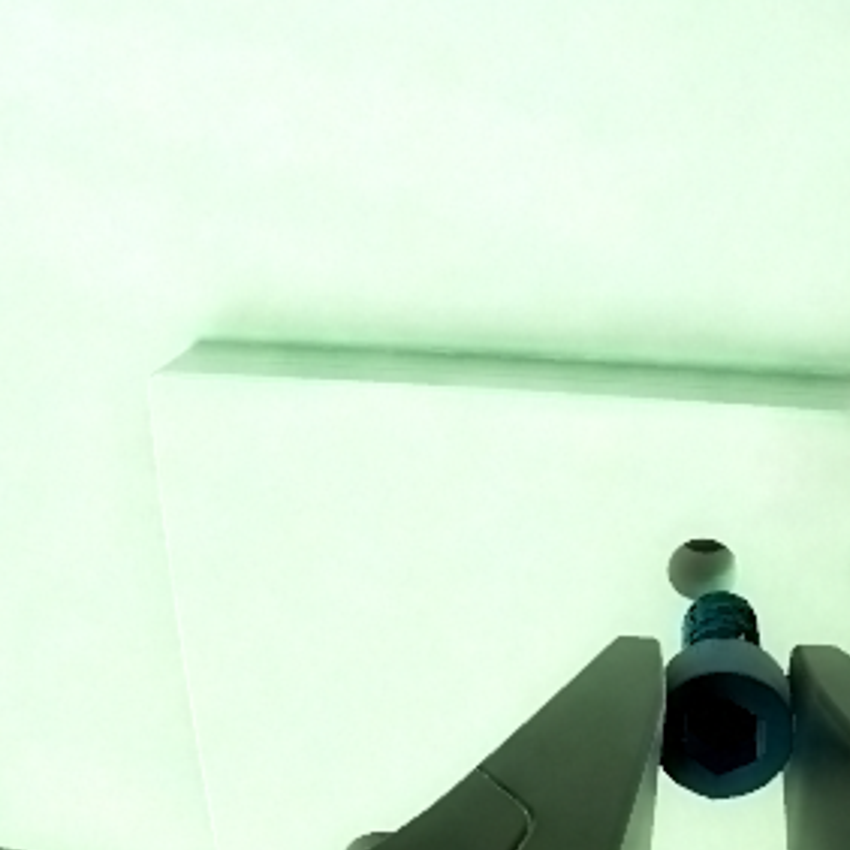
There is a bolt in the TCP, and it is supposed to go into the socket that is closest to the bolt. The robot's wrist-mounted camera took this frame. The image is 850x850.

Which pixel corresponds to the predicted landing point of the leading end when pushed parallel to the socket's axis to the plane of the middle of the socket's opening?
(722, 539)
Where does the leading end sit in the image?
(720, 624)
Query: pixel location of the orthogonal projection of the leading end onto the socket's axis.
(698, 658)
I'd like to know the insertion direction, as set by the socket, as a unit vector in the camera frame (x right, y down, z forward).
[0.15, -0.38, 0.91]
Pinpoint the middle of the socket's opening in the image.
(703, 571)
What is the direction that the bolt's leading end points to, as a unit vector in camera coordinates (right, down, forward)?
[0.14, -0.23, 0.96]
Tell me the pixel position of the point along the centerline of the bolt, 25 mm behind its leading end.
(720, 724)
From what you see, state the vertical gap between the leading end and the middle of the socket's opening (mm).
21.2 mm
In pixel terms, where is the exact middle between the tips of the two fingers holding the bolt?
(706, 693)
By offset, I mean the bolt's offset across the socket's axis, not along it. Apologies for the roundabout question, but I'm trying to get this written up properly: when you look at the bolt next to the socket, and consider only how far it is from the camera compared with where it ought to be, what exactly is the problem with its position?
It's too close to the camera
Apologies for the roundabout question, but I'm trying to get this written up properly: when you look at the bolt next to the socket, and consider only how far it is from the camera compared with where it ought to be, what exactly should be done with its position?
Move it farther from the camera
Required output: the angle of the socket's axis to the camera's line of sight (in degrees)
28°
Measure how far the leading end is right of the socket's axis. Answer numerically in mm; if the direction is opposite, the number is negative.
2.3
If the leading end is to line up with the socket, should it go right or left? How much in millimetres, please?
left, 2.3 mm
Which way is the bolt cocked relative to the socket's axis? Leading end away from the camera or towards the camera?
away
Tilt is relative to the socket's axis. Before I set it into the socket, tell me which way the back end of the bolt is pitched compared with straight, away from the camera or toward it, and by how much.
Toward the camera by 9°
